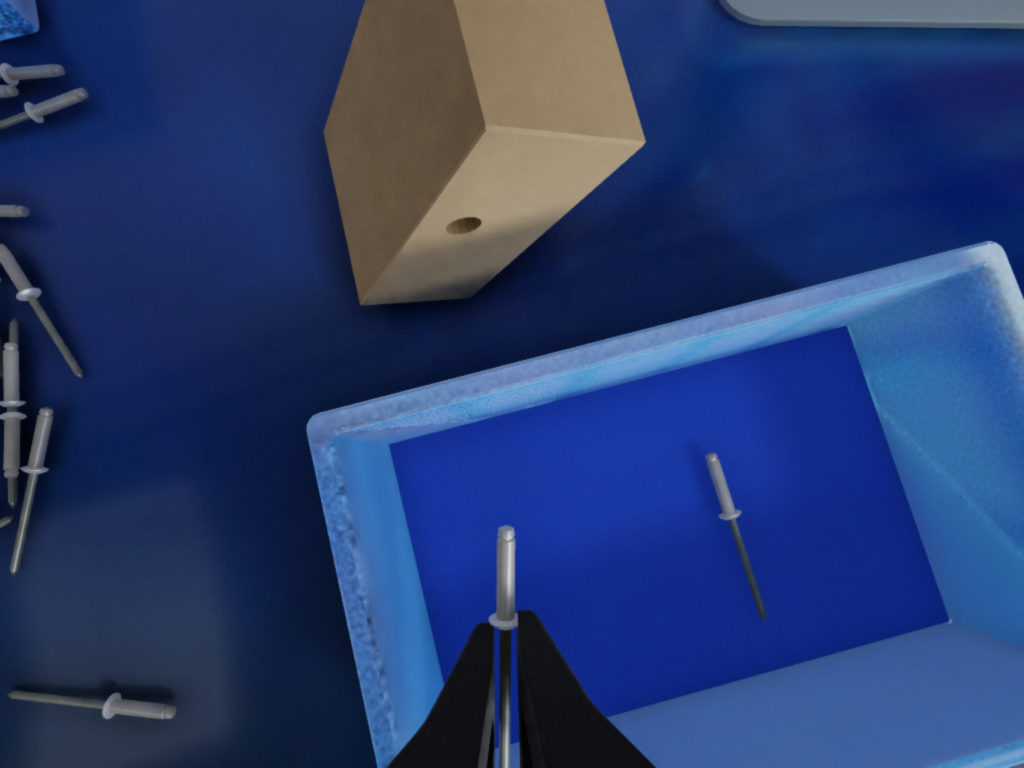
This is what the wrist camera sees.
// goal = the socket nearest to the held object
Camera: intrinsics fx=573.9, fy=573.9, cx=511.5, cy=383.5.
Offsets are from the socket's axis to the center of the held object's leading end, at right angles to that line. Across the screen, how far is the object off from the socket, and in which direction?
5 mm to the left
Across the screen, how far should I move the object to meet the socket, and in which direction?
5 mm to the right
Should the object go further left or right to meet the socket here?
right
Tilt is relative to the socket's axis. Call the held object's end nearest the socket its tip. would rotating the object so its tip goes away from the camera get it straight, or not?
yes
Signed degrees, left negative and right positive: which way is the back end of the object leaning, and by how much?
-14°
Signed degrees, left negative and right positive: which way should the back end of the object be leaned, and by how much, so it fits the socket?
+14°
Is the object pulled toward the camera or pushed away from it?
pulled
